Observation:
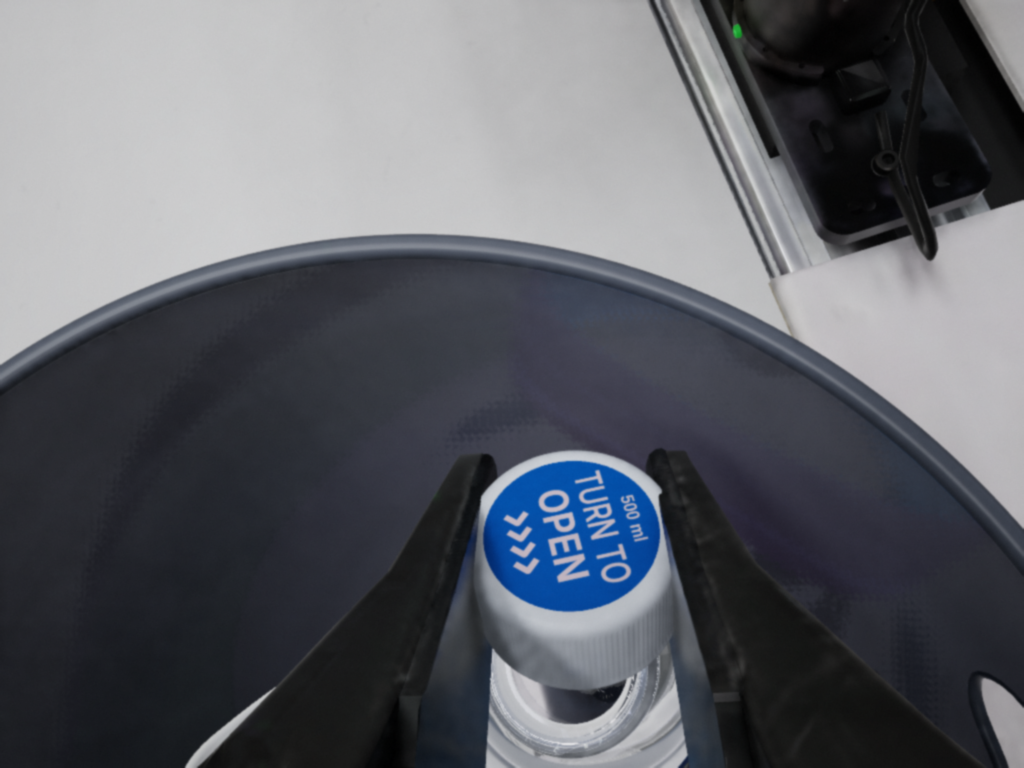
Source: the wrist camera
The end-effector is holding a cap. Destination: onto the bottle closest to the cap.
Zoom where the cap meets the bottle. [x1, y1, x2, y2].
[370, 298, 840, 768]
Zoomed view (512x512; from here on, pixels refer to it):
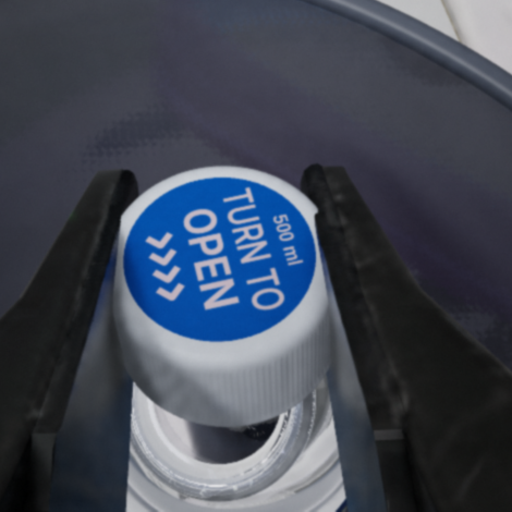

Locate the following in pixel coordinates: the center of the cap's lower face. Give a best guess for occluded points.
x=226, y=319

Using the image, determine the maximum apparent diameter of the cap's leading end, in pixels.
224 px

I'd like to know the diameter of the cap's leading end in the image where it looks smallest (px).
200 px

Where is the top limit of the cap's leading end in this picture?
x=227, y=226

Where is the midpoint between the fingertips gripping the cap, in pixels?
x=215, y=160

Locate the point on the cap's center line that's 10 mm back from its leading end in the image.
x=221, y=281

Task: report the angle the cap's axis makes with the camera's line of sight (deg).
29.4 degrees

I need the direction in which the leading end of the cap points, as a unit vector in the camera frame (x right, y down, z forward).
[0.12, 0.67, 0.73]

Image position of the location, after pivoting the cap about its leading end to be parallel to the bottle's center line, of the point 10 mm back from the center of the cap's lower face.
x=223, y=316

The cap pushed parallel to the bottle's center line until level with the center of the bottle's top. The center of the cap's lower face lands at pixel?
x=229, y=322

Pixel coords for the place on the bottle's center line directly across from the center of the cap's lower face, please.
x=205, y=404

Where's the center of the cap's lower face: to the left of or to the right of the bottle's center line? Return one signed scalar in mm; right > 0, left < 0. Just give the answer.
3

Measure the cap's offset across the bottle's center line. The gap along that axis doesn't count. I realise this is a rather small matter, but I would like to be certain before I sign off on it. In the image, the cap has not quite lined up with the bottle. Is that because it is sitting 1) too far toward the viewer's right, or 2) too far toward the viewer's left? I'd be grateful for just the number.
1

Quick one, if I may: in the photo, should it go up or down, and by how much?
Down, 11 mm

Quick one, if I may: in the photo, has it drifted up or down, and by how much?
Up, 11 mm

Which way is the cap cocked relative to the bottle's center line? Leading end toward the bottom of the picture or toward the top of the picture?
down
